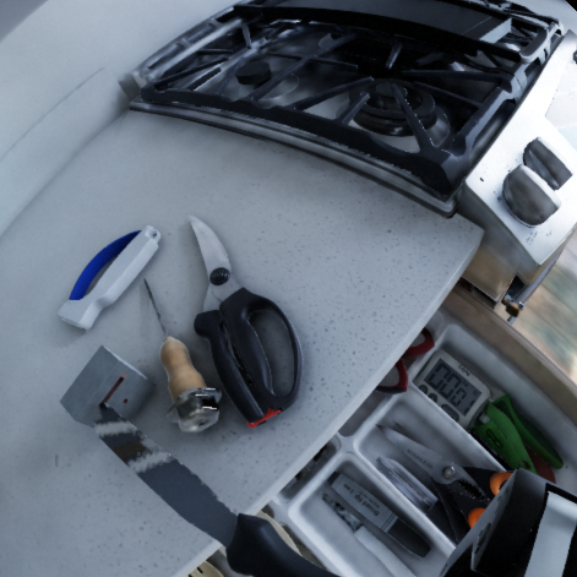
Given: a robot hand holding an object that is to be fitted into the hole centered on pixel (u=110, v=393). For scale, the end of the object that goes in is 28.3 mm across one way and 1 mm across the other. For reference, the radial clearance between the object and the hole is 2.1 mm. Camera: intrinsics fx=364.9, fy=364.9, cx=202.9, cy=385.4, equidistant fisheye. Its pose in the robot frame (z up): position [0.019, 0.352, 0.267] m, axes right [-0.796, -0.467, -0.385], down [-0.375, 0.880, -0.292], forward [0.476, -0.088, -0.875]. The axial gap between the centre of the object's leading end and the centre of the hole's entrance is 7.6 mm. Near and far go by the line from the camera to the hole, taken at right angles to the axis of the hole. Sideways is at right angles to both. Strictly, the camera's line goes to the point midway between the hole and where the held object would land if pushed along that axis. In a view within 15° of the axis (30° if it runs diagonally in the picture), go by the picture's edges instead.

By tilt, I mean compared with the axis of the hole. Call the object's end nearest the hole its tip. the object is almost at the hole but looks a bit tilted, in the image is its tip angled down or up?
its tip is angled down.
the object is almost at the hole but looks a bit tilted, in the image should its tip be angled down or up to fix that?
its tip should be angled up.
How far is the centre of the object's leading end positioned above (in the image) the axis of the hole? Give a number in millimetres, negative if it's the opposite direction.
-19.9
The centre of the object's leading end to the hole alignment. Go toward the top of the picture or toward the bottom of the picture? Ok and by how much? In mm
19.9 mm up
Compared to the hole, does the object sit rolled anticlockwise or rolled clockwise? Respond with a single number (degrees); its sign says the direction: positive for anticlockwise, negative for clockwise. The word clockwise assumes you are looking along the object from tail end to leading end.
+25.5
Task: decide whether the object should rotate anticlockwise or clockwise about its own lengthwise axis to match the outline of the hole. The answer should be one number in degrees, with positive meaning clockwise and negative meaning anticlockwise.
+25.5
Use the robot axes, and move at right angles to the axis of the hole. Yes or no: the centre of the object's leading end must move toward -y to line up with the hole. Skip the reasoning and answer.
Yes
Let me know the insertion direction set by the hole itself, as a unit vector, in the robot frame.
[0.98, -0.18, 0.00]
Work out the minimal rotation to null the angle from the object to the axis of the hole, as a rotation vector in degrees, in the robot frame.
[-2, -12, -7]
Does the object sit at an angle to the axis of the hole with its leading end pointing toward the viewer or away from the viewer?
Away
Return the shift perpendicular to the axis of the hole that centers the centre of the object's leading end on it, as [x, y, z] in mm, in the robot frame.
[-3.3, -18.0, -8.8]
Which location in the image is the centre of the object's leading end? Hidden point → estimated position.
(95,414)
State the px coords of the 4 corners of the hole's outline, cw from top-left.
(121,376), (124,378), (100,410), (96,408)
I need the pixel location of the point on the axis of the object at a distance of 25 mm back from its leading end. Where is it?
(111,428)
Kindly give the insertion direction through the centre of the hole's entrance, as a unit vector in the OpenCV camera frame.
[-0.70, -0.53, 0.48]
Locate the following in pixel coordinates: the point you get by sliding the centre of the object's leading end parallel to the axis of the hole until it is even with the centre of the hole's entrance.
(90,408)
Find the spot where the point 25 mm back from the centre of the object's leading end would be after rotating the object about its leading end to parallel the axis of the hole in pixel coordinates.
(113,433)
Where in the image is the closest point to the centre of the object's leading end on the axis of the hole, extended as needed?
(115,398)
